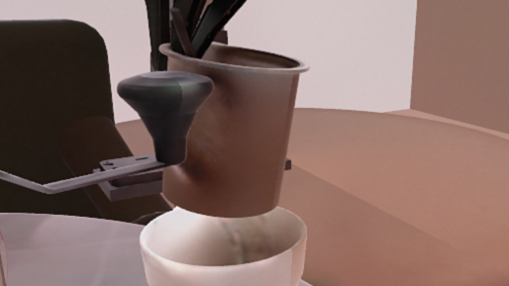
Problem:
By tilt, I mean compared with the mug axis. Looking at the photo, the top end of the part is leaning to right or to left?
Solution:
right
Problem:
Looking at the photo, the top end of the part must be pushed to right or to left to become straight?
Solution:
left
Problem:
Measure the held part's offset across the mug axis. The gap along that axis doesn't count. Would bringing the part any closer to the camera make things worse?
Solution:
No
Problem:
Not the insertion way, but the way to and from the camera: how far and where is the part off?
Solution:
4.2 mm too far from the camera
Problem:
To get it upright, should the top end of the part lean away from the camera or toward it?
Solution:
away
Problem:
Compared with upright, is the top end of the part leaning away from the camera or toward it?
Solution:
toward
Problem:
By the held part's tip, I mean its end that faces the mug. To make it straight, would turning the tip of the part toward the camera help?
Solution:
Yes
